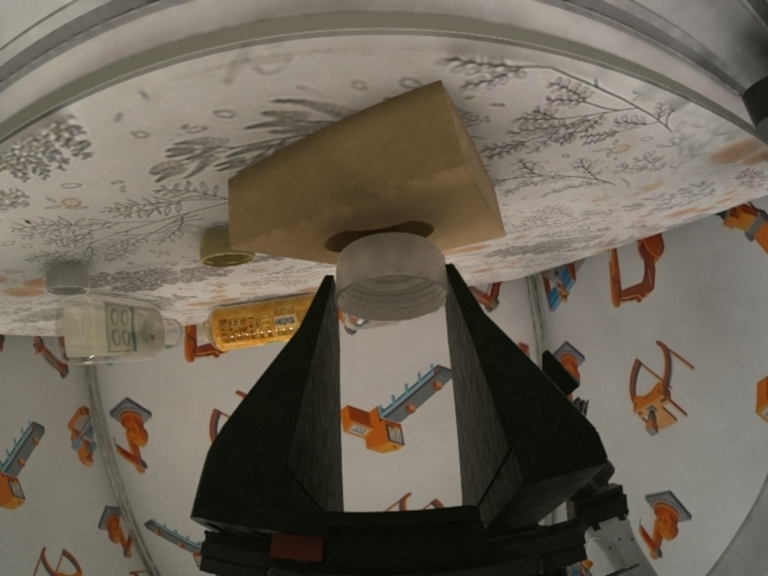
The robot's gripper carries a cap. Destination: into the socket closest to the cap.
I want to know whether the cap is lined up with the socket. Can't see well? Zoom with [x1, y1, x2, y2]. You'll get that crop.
[230, 120, 460, 350]
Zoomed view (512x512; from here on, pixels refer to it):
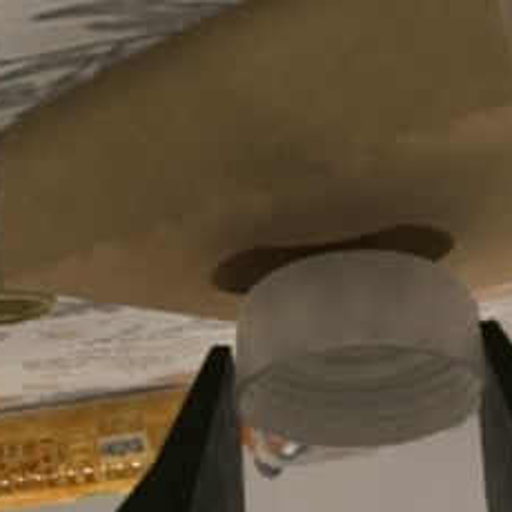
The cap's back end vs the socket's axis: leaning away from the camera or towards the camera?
towards
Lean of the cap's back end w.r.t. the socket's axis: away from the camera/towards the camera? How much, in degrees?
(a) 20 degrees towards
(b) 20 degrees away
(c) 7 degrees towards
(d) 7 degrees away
a
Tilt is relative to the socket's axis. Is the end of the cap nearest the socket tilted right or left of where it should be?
right
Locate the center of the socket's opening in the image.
(332, 264)
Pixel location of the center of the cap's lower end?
(357, 314)
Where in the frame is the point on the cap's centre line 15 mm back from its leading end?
(362, 397)
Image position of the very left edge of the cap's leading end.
(241, 323)
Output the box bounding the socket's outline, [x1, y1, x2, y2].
[209, 223, 454, 296]
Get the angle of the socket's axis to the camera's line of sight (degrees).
76 degrees
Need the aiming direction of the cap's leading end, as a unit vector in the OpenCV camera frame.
[-0.04, -0.90, 0.43]
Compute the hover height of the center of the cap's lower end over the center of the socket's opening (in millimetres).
8.8 mm
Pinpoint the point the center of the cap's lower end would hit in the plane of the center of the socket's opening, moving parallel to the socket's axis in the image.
(349, 263)
